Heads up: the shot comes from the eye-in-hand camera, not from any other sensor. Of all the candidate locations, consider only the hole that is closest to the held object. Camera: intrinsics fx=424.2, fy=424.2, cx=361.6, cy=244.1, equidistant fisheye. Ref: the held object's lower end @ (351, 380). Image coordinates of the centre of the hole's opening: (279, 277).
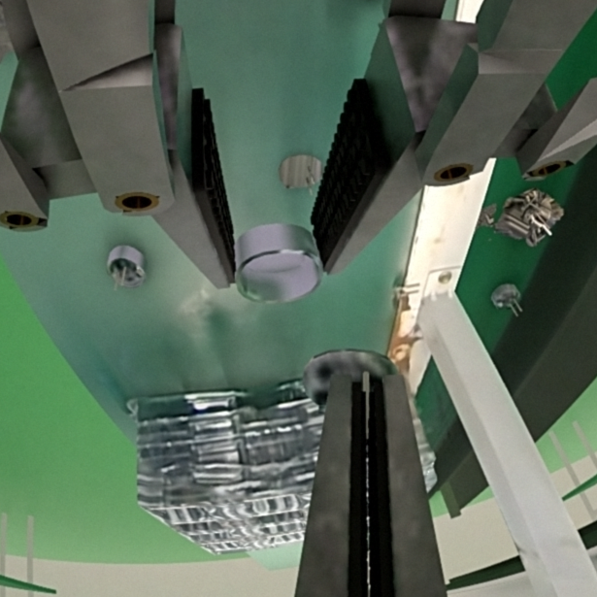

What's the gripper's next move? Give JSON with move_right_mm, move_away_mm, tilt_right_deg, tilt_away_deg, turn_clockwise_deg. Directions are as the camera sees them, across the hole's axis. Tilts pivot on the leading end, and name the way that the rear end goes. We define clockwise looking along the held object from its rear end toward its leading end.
{"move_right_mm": -12.2, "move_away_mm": -1.8, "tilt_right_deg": 13, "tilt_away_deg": 21, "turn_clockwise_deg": 0}
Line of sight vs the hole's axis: 45.6°
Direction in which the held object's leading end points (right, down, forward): [0.00, -0.38, 0.93]
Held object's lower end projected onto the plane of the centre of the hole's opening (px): (320, 272)
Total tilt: 24.8°
